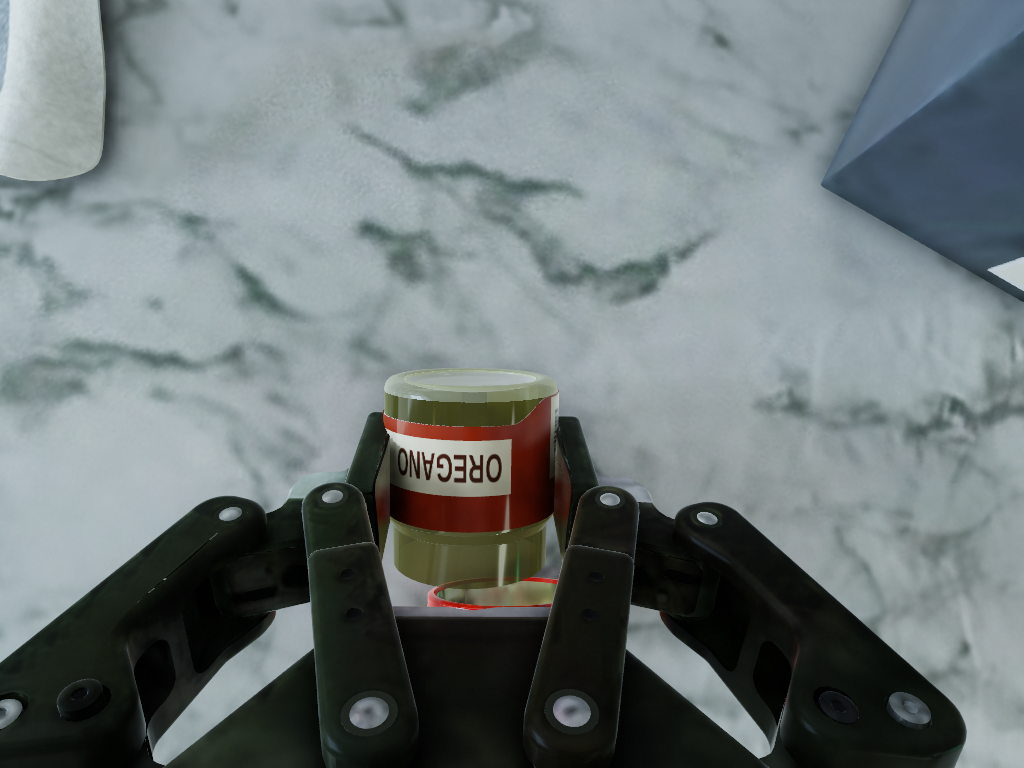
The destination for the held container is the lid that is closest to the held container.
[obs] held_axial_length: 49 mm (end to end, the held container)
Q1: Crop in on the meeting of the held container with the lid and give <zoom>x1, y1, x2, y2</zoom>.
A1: <zoom>230, 300, 590, 660</zoom>
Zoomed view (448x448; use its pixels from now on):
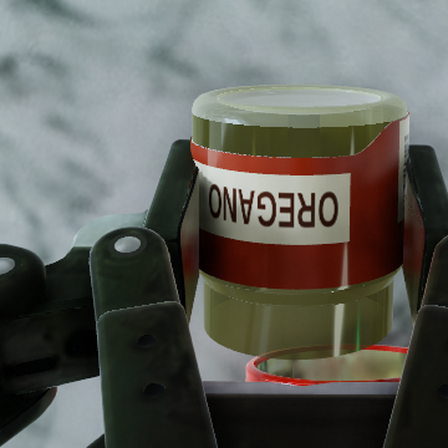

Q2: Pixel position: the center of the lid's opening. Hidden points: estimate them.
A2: [346, 361]

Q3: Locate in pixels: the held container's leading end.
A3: [298, 319]

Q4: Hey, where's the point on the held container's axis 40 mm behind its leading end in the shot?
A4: [299, 135]

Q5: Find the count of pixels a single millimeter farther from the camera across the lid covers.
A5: 0.9

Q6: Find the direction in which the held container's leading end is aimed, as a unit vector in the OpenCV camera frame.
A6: [-0.01, 0.99, 0.14]

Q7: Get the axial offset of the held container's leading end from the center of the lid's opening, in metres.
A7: 0.0099 m

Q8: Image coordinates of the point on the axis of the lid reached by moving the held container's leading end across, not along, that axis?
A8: [346, 315]

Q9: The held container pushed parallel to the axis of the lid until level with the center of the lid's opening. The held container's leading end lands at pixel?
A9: [299, 367]

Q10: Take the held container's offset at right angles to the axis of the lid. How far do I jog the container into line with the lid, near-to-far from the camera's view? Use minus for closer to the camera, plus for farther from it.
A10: +5.3 mm

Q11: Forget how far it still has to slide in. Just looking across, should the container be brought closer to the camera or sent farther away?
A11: farther away

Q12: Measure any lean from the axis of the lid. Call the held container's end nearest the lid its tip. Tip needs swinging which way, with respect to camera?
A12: Toward the camera.
